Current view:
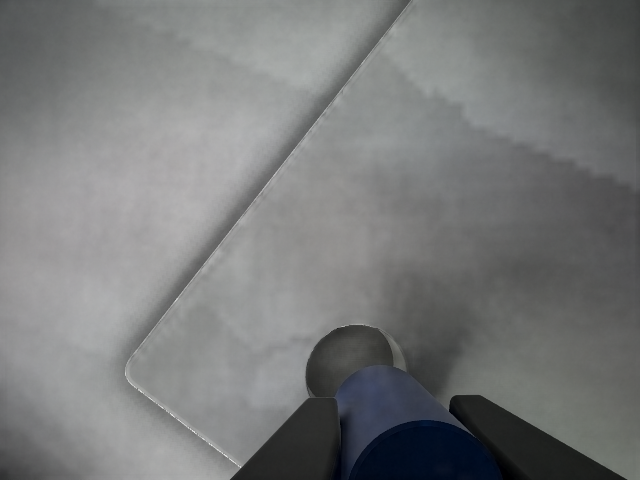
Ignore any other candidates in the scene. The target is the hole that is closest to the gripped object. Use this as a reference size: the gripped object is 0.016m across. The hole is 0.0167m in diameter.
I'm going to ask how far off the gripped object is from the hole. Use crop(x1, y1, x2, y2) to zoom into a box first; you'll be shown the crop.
crop(220, 200, 500, 480)
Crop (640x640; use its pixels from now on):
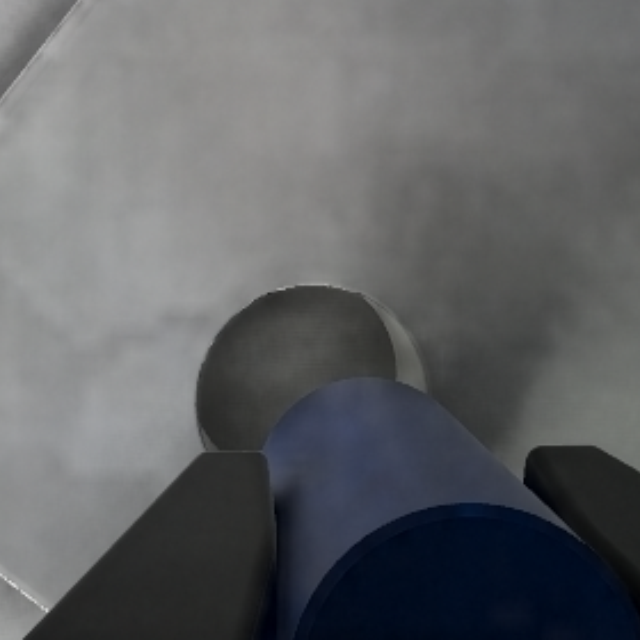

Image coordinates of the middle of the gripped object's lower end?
(366,490)

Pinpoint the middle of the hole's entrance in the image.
(313,401)

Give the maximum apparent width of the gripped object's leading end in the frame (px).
228 px

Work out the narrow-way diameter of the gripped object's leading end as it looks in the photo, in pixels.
224 px

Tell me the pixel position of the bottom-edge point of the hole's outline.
(313,519)

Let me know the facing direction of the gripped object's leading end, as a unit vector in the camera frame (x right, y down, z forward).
[-0.01, 0.05, 1.00]

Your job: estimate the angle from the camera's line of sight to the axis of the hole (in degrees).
11 deg

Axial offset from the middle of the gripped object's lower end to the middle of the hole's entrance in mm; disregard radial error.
Hard to tell from nearly end-on: roughly 0 to 9 mm. A look from the side would settle it.

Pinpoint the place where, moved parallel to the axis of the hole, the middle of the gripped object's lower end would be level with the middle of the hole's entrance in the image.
(361,482)

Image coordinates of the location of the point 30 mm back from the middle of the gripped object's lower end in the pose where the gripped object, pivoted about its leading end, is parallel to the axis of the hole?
(449,605)

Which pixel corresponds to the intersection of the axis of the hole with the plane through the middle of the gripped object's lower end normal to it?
(317,407)

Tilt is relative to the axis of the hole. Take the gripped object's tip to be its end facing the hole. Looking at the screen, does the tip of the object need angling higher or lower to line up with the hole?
Higher

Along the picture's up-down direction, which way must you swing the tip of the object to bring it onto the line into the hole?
Upward

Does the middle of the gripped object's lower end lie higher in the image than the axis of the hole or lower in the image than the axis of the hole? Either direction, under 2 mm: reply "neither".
lower

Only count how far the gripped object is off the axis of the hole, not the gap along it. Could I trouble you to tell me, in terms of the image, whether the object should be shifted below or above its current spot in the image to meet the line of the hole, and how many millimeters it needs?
Above, 5.9 mm

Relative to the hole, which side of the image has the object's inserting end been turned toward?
Right

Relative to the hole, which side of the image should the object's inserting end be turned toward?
Left
